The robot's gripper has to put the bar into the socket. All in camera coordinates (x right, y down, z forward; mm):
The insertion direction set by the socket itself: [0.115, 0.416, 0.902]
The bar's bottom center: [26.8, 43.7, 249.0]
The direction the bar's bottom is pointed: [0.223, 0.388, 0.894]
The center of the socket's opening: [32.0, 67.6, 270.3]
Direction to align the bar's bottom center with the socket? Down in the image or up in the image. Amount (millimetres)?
down, 13 mm

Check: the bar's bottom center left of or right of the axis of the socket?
left

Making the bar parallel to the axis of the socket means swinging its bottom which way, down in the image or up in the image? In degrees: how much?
down, 1.3°

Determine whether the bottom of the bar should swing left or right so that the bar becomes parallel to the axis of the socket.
left
